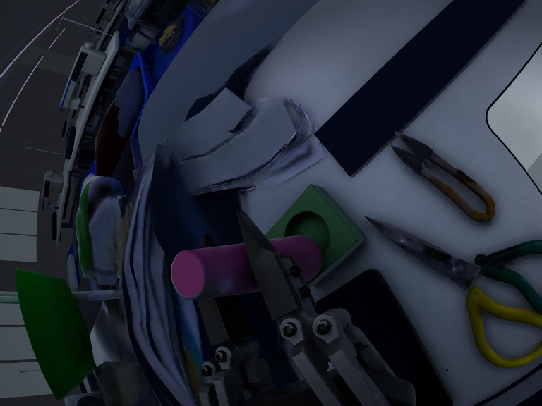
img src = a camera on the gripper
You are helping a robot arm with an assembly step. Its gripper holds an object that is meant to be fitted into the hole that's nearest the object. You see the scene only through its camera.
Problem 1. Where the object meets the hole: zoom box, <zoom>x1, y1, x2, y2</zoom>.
<zoom>90, 120, 330, 360</zoom>
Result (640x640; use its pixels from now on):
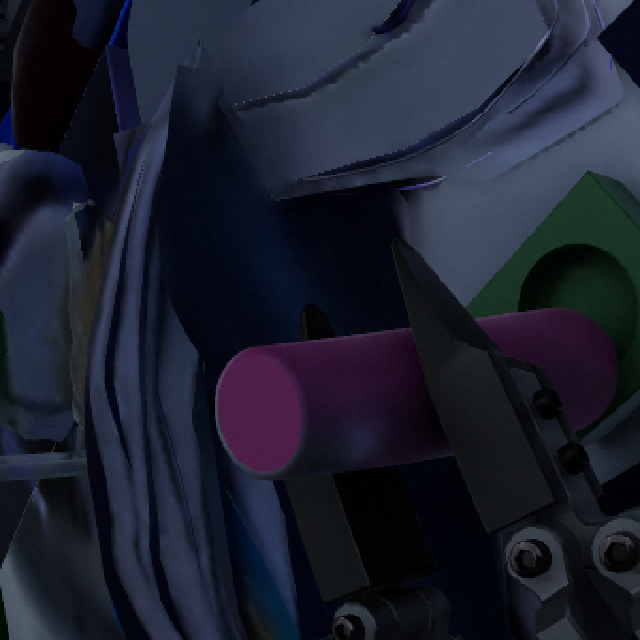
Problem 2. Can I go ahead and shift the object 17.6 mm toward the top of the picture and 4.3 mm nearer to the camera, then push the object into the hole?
No. Swing the object's tail end 12° further from the camera, pivoting on its leading end. Then make that move, and guide it straight in.
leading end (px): [556, 370]
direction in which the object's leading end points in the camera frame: [0.42, 0.15, 0.89]
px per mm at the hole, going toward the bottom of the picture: 3.1
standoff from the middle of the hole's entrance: 8.5 mm
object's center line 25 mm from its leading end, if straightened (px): [510, 379]
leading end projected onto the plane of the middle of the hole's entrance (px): [569, 368]
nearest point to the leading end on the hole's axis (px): [561, 312]
